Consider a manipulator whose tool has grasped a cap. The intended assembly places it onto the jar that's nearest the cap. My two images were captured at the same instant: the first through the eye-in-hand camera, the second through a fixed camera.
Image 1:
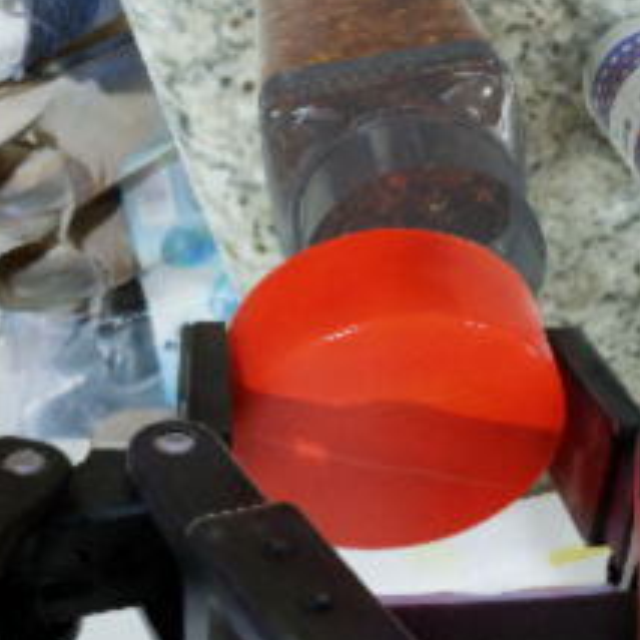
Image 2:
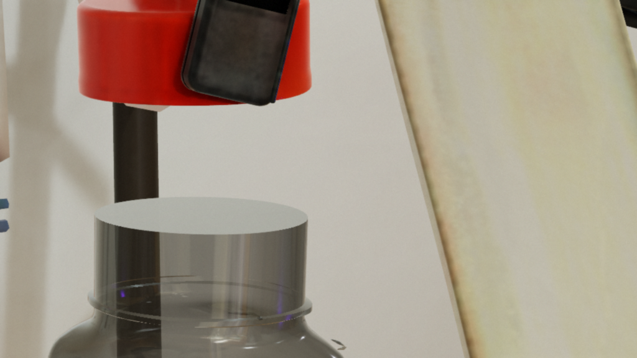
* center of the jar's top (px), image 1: (424, 277)
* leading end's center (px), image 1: (381, 357)
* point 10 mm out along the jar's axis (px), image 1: (432, 307)
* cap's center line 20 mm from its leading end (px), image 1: (397, 443)
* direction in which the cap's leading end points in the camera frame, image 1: [-0.03, -0.56, 0.83]
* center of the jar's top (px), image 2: (201, 214)
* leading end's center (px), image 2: (196, 90)
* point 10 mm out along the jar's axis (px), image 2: (201, 172)
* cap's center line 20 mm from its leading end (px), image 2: (192, 7)
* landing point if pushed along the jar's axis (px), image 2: (194, 205)
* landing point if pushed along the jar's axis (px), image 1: (365, 267)
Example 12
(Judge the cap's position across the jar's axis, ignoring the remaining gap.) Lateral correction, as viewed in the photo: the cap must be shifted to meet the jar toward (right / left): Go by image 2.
Right
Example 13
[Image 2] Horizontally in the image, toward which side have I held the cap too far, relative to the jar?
The left.
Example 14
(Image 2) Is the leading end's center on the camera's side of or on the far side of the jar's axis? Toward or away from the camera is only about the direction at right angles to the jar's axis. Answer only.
far side
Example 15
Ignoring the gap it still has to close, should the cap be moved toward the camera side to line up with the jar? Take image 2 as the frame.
Yes
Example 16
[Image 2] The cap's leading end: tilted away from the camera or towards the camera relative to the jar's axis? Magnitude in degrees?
away, 2°
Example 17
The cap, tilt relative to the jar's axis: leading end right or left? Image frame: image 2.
right
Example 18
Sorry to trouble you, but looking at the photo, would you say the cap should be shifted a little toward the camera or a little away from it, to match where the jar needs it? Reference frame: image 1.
away
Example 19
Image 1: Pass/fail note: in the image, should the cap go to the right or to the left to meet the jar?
To the right
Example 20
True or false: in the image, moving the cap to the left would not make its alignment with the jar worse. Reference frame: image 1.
False
